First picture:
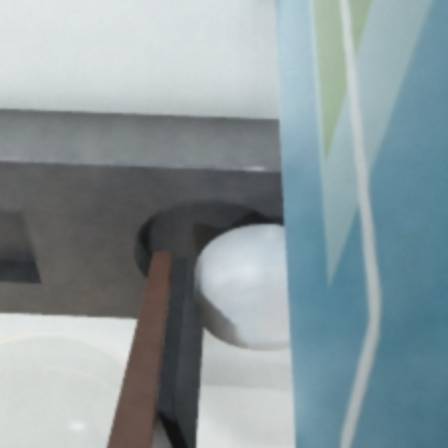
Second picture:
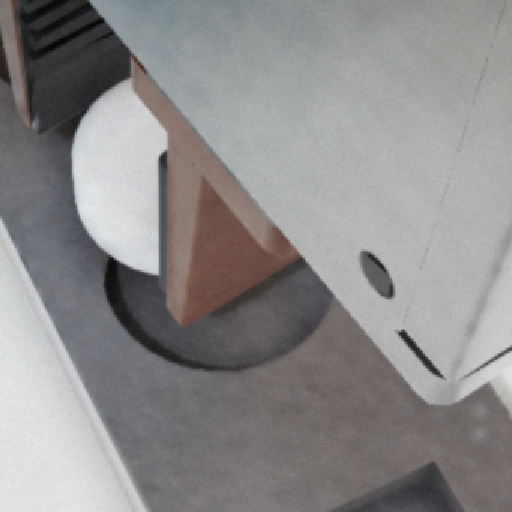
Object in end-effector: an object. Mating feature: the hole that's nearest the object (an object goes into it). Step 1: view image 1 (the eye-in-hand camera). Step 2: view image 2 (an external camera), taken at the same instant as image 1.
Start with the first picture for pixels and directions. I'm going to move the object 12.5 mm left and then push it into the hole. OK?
Yes. It's already straight, so go ahead.
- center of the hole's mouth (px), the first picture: [211, 256]
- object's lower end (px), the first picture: [264, 271]
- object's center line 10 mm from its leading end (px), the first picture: [264, 306]
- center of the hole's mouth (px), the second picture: [219, 263]
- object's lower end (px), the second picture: [176, 189]
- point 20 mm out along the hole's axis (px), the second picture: [220, 197]
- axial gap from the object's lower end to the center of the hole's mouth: 5.0 mm
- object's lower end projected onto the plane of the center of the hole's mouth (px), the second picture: [176, 205]
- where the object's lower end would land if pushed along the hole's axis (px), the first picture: [264, 255]

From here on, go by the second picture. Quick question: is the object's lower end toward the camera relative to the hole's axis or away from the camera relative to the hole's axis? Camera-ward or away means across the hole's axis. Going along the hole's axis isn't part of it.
away
